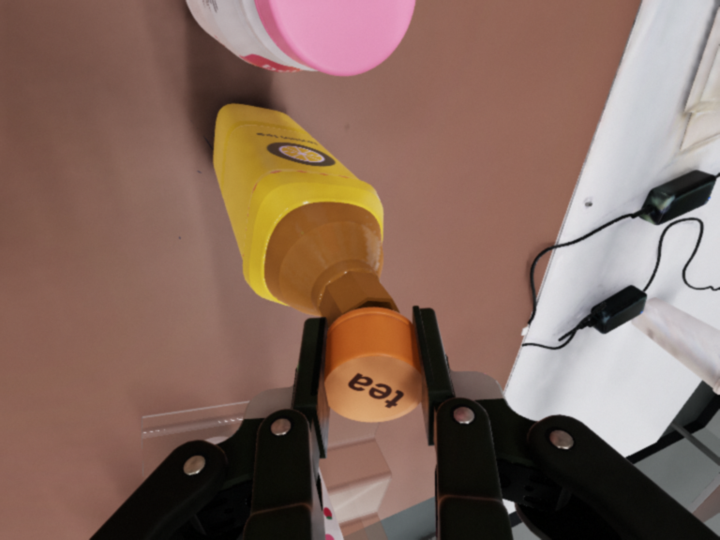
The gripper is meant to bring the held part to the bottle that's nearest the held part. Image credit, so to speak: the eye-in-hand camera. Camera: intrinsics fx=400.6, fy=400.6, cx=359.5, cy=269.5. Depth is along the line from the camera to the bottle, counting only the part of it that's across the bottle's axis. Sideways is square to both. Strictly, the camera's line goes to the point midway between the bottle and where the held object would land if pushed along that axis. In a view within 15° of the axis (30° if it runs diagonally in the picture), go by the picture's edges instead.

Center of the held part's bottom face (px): (371, 340)
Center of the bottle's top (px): (368, 326)
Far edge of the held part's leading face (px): (387, 369)
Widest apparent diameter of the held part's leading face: 93 px
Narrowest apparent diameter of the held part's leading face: 66 px
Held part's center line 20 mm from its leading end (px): (374, 389)
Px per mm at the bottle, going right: 2.9
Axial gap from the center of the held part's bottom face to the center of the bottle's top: 6 mm
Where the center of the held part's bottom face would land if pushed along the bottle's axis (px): (363, 328)
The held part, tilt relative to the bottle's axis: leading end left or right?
Right
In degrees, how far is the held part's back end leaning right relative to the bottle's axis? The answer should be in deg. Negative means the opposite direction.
-20.1
